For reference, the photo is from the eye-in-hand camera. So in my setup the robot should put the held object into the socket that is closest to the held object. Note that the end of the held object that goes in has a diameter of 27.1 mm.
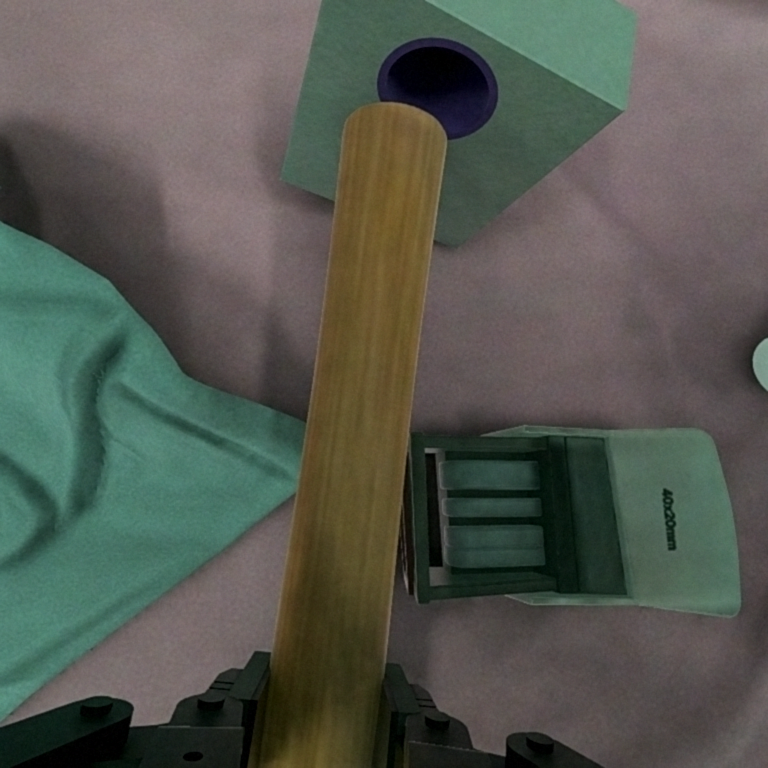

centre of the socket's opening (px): (436, 95)
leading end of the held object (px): (396, 131)
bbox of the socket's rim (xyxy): [385, 46, 489, 134]
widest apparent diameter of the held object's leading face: 103 px
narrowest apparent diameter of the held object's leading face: 58 px
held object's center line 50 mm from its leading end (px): (371, 321)
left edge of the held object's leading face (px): (344, 123)
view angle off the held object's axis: 60.4 degrees
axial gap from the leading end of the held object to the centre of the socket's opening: 14.2 mm
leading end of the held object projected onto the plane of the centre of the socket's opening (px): (406, 86)
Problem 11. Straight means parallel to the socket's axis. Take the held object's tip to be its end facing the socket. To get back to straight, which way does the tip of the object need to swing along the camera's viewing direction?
Away from the camera
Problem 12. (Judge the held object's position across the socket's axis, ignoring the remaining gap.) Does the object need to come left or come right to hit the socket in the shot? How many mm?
Right, 8.4 mm
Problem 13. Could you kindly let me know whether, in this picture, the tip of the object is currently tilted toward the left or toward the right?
The tip is tilted toward the left.
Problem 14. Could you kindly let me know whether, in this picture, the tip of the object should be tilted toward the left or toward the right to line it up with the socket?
The tip should be tilted toward the right.
